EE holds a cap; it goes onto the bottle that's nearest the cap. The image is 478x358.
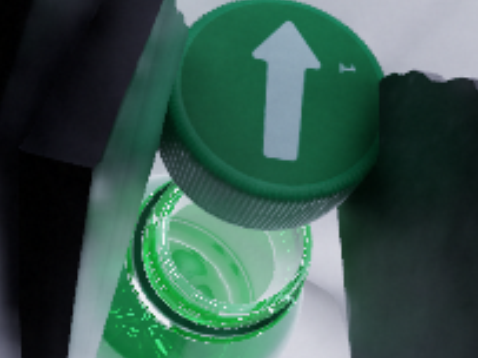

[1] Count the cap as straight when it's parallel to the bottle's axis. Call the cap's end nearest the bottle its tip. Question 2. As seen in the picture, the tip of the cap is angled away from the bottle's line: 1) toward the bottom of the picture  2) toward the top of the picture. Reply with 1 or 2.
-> 1

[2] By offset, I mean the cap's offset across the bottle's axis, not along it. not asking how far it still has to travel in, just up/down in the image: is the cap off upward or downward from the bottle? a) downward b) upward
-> b

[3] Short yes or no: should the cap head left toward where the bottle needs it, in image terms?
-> No
